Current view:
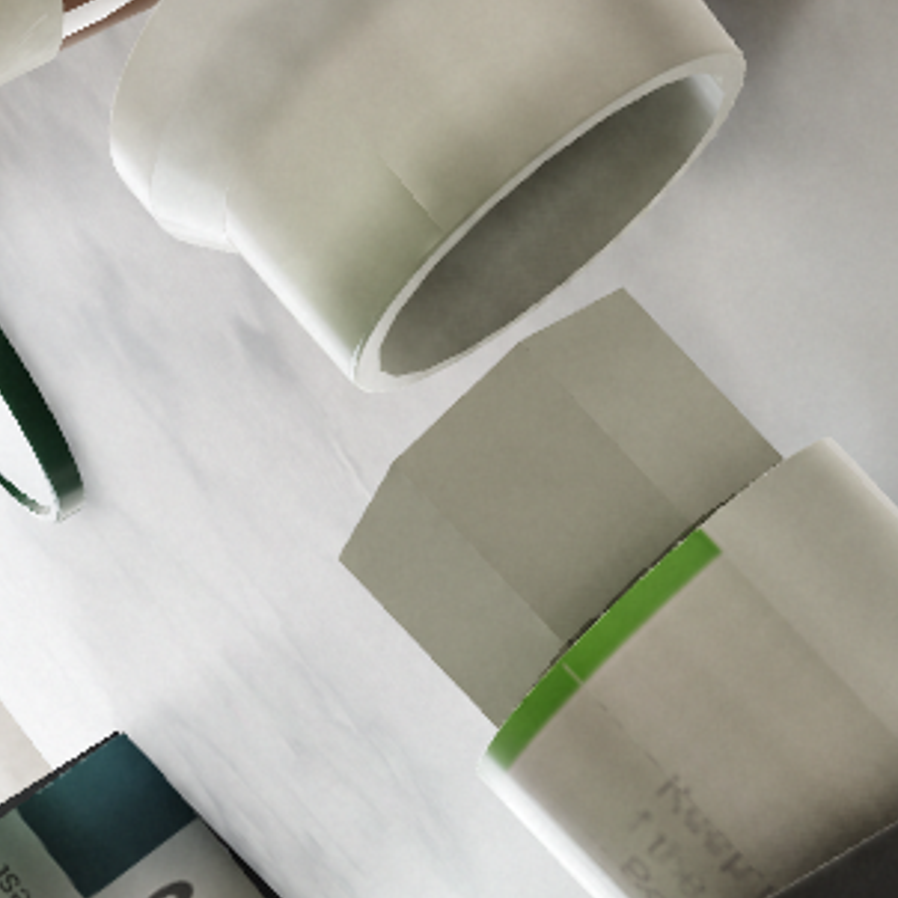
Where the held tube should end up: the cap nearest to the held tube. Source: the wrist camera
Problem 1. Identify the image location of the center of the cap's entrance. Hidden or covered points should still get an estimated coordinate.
[553, 230]
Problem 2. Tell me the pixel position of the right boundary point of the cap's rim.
[725, 86]
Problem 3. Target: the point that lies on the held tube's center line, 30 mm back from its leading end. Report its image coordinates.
[841, 806]
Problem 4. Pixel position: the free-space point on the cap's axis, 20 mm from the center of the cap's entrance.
[774, 504]
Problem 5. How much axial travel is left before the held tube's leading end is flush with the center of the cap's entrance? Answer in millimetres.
6.4 mm
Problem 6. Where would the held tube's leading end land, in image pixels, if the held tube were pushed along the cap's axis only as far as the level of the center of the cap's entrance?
[423, 350]
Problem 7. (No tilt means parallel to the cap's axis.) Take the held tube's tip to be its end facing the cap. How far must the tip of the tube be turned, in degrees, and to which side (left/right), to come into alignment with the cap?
4.0 degrees, right
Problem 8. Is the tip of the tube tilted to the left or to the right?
The tip is tilted to the left.
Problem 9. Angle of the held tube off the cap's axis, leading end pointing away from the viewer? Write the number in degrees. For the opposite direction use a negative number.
4.9
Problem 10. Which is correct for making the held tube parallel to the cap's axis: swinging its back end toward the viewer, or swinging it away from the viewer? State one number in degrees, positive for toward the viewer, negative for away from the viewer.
-4.9
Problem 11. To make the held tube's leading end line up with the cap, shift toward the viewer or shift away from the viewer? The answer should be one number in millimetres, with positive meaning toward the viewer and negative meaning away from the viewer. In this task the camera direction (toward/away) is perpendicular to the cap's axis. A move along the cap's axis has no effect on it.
2.1
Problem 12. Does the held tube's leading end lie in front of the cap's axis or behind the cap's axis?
behind
